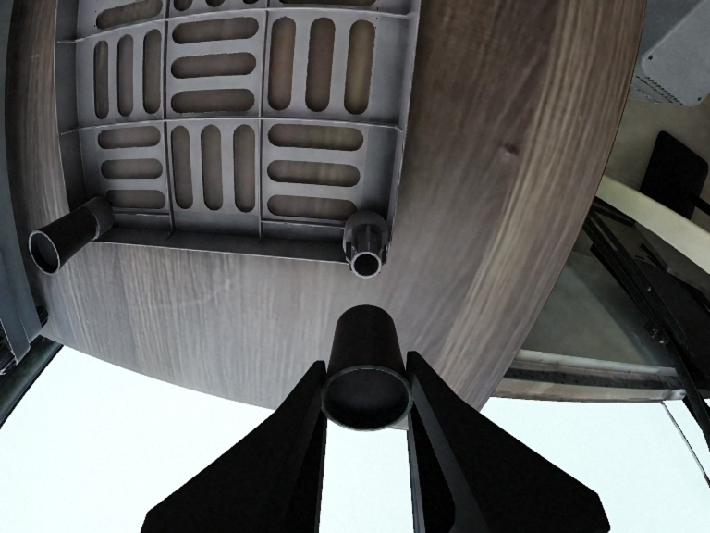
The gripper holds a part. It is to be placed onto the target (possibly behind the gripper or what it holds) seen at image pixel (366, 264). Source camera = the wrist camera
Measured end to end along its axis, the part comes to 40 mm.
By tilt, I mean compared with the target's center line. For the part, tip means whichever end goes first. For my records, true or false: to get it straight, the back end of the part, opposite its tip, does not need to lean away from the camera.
False
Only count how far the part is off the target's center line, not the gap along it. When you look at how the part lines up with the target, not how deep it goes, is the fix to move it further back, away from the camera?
No
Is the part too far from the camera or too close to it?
Too far from the camera, by 8.4 mm.
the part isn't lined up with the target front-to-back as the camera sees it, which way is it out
back, away from the camera
